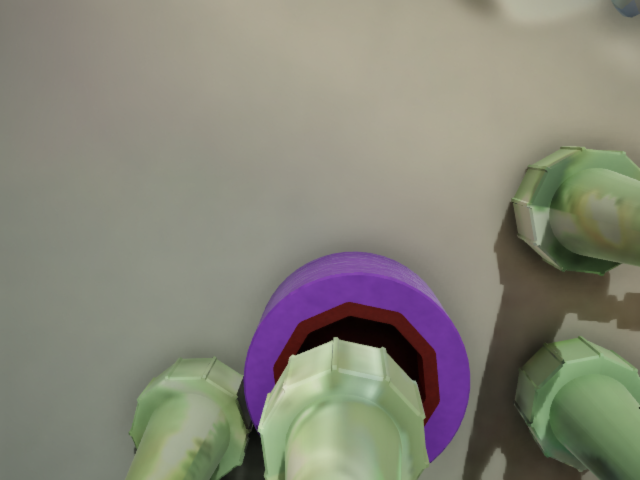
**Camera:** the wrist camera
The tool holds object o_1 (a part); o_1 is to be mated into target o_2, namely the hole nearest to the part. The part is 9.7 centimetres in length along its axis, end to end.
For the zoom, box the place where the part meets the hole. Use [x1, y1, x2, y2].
[180, 140, 520, 480]
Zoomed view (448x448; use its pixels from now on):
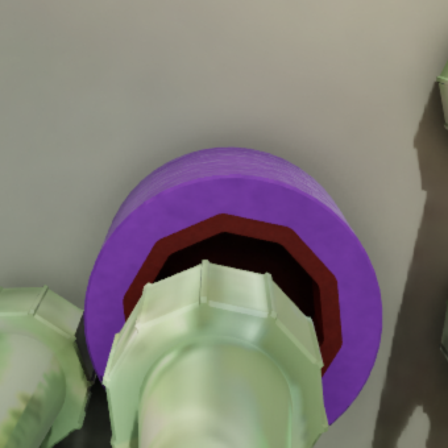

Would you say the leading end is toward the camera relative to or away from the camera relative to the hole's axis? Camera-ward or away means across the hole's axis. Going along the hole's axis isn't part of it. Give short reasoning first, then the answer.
Leading end at (215,356), hole at (232,322)
Gap along the axis ≈ 18.6 mm
Pushed straight in, it lands at (214,313)
Its miss has a component of 9.3 px toward the camera
Scale that way ≈ 5.35 px/mm
Offset = 9.3 / 5.35 = 1.7 mm
Answer: Toward

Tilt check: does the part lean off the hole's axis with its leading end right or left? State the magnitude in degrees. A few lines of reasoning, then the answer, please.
Leading end at (215,356)
20 mm back along its center line: (215,424)
If it were straight, that would be at (217,417)
The difference has a component of 2.7 px left
At about 7.46 px/mm, that's 2.7 / 7.46 = 0.4 mm
Its rear end leans asin(0.4 / 20) = 1° that way, so its leading end points right
Answer: Right, 1°

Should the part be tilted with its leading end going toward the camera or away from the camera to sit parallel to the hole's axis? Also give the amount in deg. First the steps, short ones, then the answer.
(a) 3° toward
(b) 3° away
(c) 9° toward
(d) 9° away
If it were straight, the part would be seen about 23° from end-on
It's seen about 26° from end-on
Its rear end leans 26 - 23 = 3° away from the camera, so its leading end points toward the camera
Answer: b

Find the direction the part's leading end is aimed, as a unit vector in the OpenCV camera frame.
[0.04, -0.20, 0.98]
